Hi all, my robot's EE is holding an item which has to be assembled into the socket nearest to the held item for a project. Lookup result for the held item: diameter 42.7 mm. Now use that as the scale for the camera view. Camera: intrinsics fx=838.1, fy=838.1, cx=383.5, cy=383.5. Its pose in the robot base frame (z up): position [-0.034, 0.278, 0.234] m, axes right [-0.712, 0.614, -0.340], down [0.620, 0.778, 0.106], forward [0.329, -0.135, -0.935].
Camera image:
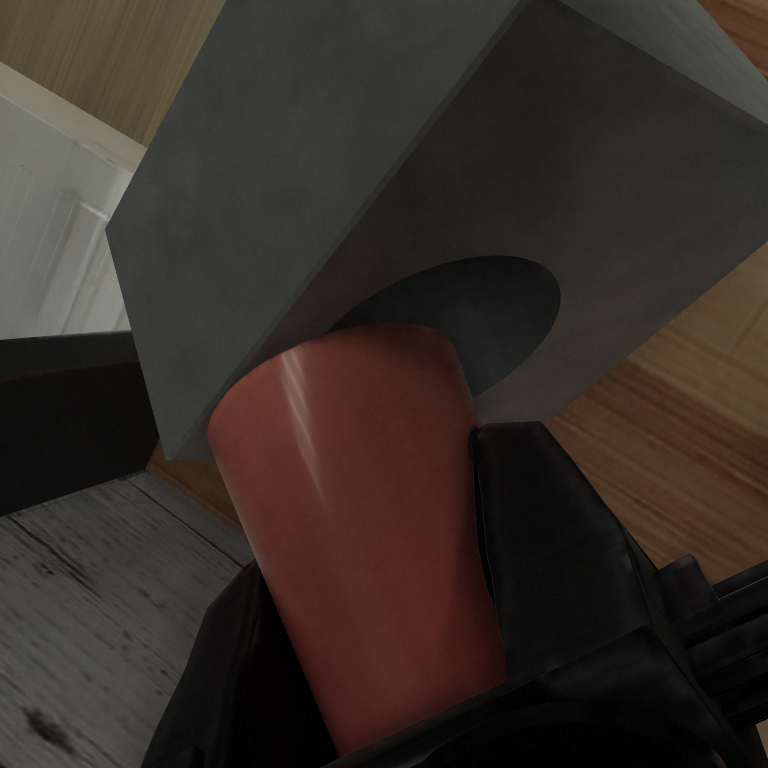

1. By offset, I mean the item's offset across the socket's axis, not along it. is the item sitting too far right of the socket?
no

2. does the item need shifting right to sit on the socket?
yes

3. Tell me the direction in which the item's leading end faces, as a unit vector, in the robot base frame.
[-0.10, -0.91, -0.41]

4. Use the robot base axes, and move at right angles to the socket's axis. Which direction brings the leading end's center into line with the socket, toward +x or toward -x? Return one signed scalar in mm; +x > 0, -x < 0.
-16.3

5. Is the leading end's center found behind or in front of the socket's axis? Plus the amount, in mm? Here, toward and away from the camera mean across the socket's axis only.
Behind, 0.6 mm
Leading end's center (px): (335, 403)
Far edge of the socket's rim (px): (449, 409)
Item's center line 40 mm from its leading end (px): (425, 636)
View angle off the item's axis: 62°
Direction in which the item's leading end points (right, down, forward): [-0.34, -0.81, 0.47]
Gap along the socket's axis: 1.2 mm
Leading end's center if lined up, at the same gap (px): (435, 358)
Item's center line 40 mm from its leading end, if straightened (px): (426, 635)
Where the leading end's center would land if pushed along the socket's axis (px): (333, 397)
